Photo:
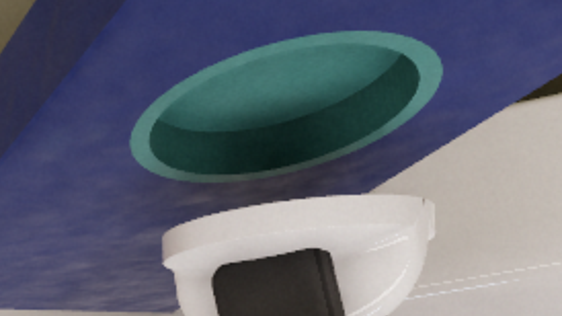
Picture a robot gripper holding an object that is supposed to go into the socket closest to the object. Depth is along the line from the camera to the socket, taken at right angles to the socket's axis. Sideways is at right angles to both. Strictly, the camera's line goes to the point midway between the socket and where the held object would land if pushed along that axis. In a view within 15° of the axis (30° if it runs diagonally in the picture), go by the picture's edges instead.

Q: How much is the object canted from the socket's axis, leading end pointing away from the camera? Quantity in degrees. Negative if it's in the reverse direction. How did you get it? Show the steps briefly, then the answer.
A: If it were straight, the object would be seen about 70° from end-on
It's seen about 80° from end-on
Its back end leans 80 - 70 = 10° farther from the camera, so its leading end points closer to the camera
So: -10
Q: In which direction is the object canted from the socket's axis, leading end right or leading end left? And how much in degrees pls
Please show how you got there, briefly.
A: Leading end at (291, 225)
10 mm back along its center line: (293, 274)
If it were straight, that would be at (298, 272)
The difference has a component of 5.3 px left
At about 5.44 px/mm, that's 5.3 / 5.44 = 1.0 mm
Its back end leans asin(1.0 / 10) = 6° that way, so its leading end points right
So: right, 6 degrees
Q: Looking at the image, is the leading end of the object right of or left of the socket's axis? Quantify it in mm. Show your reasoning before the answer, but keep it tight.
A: Leading end at (291, 225), socket at (278, 117)
Gap along the axis ≈ 23.6 mm
Pushed straight in, it lands at (276, 116)
Its miss has a component of 2.3 px left
Scale that way ≈ 5.34 px/mm
Offset = 2.3 / 5.34 = 0.4 mm
So: left, 0.4 mm
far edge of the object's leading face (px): (296, 244)
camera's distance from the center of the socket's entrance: 23.9 cm
